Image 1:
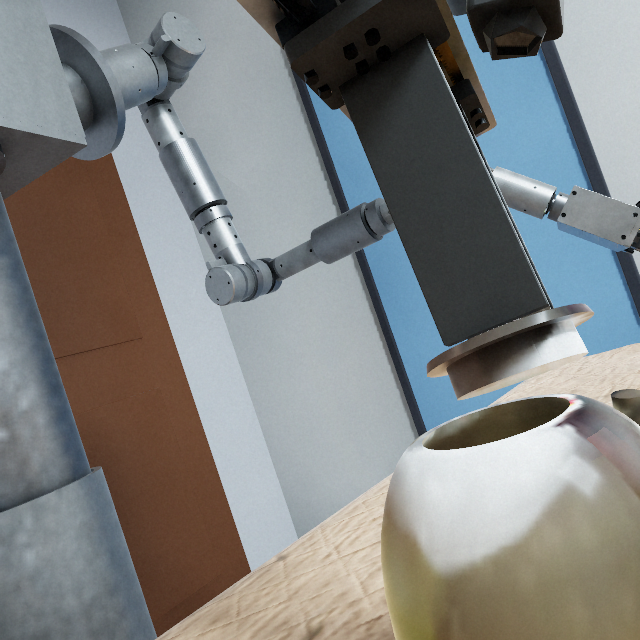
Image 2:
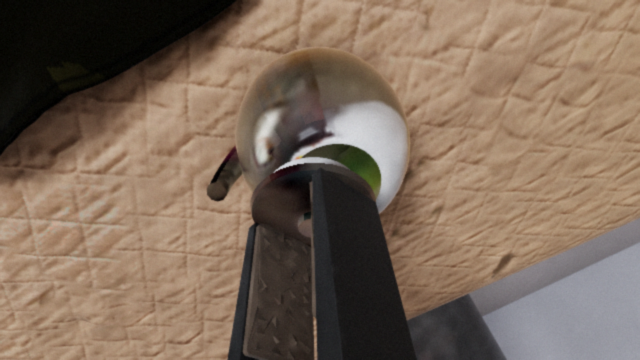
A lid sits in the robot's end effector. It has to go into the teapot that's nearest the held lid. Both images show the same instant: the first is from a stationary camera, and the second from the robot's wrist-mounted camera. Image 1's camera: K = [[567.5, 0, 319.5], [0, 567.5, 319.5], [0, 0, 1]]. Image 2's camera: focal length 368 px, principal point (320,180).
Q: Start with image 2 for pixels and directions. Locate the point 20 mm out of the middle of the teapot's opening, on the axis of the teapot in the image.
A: (342,216)
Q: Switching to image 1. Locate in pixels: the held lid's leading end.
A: (520,377)
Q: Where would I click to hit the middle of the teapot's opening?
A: (493,422)
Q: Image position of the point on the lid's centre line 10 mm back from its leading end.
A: (505,342)
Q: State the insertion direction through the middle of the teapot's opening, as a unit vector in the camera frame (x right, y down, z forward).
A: [0.33, 0.95, -0.04]
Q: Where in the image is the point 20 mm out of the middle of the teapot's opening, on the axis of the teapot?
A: (468,351)
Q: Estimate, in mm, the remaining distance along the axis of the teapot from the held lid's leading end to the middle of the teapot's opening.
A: 9.0 mm
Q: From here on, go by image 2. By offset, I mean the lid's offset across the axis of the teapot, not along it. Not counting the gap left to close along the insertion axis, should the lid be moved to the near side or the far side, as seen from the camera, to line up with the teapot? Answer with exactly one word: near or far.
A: far
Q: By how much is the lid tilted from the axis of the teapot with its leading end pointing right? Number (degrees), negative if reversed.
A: 7
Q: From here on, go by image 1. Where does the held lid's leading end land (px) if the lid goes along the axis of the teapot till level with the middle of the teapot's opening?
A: (532,409)
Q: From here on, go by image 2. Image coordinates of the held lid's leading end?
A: (312,191)
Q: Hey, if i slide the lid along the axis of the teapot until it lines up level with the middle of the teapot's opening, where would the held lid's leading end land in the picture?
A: (310,179)
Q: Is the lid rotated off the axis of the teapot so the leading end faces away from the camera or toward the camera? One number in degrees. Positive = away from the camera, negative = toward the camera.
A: -12
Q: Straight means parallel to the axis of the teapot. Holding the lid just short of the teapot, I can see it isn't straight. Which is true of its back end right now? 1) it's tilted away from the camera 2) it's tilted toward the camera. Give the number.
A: 1
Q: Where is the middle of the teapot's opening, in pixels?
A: (334,186)
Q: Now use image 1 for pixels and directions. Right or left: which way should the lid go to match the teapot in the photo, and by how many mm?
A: Left, 10.6 mm
